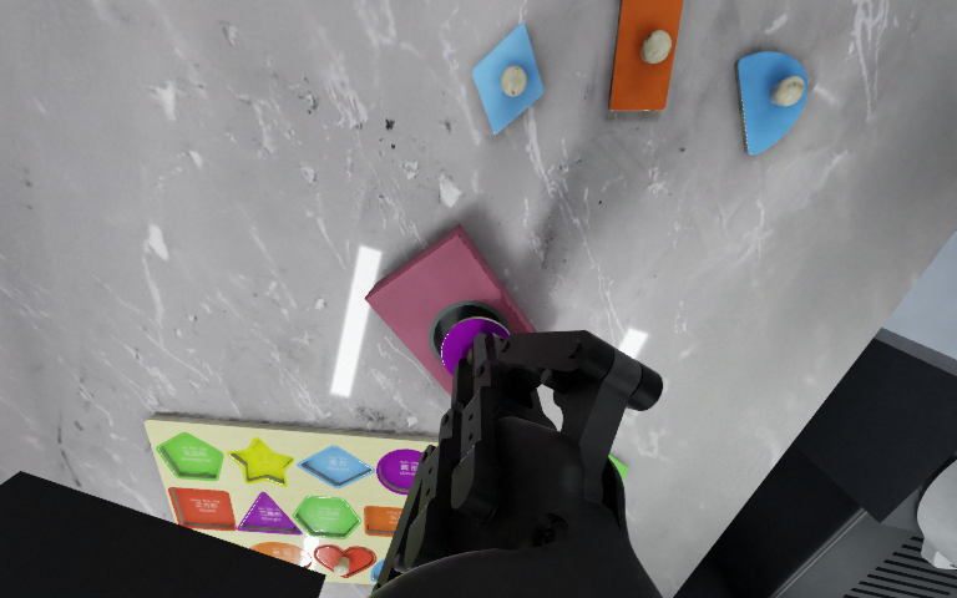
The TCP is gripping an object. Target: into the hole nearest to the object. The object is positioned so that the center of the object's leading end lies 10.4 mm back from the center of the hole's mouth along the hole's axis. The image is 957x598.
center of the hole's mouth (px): (469, 338)
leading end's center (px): (478, 350)
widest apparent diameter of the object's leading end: 73 px
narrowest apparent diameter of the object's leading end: 65 px
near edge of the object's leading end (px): (478, 316)
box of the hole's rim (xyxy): [433, 305, 505, 369]
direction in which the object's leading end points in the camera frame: [0.02, -0.34, 0.94]
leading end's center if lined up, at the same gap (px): (469, 347)
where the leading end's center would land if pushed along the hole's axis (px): (477, 341)
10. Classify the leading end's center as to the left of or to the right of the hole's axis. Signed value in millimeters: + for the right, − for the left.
5.0
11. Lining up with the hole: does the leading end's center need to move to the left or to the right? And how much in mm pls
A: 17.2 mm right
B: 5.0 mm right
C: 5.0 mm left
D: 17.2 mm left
C
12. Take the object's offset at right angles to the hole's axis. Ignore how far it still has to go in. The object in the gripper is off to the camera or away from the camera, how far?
Away from the camera, 2.0 mm.
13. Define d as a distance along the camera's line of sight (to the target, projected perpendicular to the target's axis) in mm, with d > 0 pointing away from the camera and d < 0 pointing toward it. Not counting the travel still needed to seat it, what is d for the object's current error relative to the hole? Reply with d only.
2.0
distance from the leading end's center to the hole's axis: 5.4 mm
